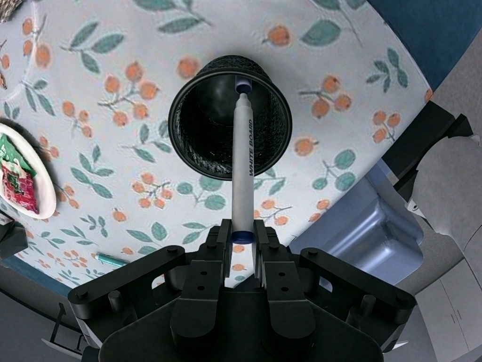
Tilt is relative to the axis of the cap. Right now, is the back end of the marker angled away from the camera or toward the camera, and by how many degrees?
Toward the camera, 6.8 degrees

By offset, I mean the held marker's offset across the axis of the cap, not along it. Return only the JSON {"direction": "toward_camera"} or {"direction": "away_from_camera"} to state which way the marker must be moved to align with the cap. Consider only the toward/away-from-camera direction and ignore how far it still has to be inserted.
{"direction": "away_from_camera"}
